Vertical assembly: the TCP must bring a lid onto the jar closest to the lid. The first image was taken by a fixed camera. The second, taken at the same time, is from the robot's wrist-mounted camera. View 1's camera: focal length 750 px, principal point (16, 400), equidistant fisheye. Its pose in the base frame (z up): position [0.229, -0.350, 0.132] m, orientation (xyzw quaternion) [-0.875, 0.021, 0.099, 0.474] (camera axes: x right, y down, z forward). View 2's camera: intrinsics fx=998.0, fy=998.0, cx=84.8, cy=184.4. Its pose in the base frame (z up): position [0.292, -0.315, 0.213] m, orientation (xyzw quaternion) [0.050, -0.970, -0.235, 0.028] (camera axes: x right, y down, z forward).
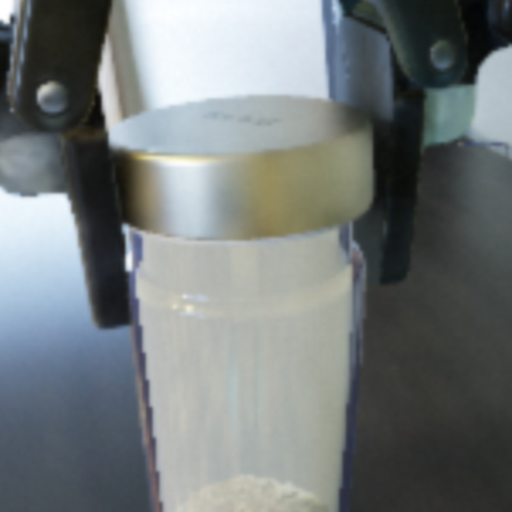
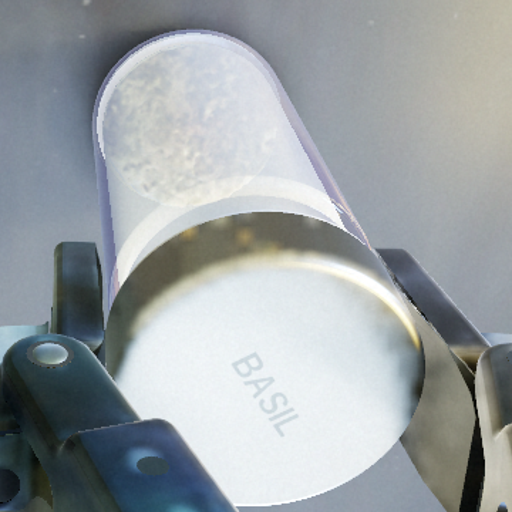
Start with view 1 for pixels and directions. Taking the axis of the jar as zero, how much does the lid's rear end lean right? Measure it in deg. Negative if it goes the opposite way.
-1

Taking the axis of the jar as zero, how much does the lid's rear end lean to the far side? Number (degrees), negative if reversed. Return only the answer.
1

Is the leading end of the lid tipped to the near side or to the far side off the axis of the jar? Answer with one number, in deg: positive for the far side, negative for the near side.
-1

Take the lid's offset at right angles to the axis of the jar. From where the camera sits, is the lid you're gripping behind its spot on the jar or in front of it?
In front

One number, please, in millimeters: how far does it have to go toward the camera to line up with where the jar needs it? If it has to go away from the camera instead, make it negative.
-1 mm
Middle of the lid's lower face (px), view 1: (243, 197)
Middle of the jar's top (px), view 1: (241, 250)
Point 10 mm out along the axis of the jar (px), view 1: (238, 197)
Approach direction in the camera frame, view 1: [0.19, 0.82, 0.53]
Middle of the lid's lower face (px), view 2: (250, 335)
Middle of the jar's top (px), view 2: (243, 302)
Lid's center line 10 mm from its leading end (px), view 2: (263, 377)
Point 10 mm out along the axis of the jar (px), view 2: (255, 339)
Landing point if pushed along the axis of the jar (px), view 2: (239, 298)
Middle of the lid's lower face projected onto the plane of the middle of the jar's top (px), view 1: (247, 251)

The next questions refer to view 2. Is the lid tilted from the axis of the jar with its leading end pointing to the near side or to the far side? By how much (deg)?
Near side, 1°
